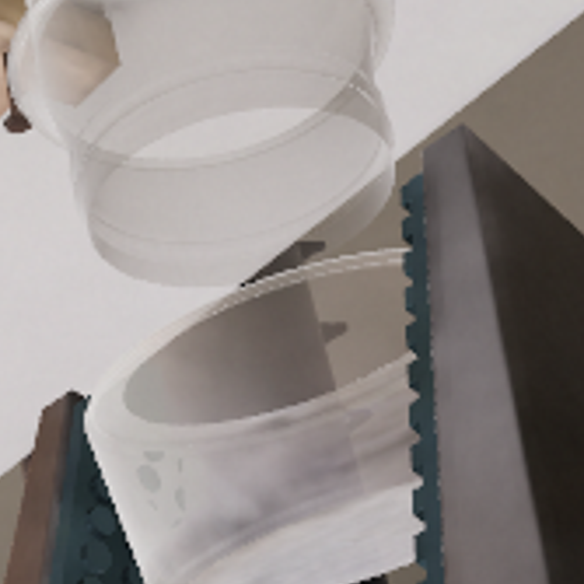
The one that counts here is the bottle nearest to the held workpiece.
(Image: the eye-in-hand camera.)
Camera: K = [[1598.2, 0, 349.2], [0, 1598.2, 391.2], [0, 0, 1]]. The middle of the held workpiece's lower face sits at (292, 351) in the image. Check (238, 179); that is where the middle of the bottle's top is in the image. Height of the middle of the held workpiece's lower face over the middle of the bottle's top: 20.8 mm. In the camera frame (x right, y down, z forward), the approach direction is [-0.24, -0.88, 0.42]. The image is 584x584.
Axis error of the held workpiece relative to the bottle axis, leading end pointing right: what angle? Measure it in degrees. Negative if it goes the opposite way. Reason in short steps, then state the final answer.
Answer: Leading end at (292, 351)
20 mm back along its center line: (358, 541)
If it were straight, that would be at (340, 539)
The difference has a component of 17.3 px right
At about 10.76 px/mm, that's 17.3 / 10.76 = 1.6 mm
Its rear end leans asin(1.6 / 20) = 5° that way, so its leading end points left
Answer: -5
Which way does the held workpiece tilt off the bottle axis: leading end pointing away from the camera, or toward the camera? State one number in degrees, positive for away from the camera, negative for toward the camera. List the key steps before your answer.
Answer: If it were straight, the held workpiece would be seen about 63° from end-on
It's seen about 71° from end-on
Its rear end leans 71 - 63 = 8° away from the camera, so its leading end points toward the camera
Answer: -8
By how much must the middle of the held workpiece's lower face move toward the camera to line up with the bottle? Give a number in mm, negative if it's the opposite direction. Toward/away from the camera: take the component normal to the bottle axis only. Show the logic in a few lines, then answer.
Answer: Leading end at (292, 351), bottle at (238, 179)
Gap along the axis ≈ 20.8 mm
Pushed straight on, it lands at (247, 175)
Its miss has a component of 1.8 px toward the camera
Scale that way ≈ 5.34 px/mm
Offset = 1.8 / 5.34 = 0.3 mm
Answer: -0.3
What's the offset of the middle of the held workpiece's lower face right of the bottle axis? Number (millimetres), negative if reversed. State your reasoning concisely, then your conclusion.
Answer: Leading end at (292, 351), bottle at (238, 179)
Gap along the axis ≈ 20.8 mm
Pushed straight on, it lands at (247, 175)
Its miss has a component of 9.6 px right
Scale that way ≈ 9.72 px/mm
Offset = 9.6 / 9.72 = 1.0 mm
Answer: 1.0
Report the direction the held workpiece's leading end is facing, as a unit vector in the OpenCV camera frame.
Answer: [-0.32, -0.90, 0.29]
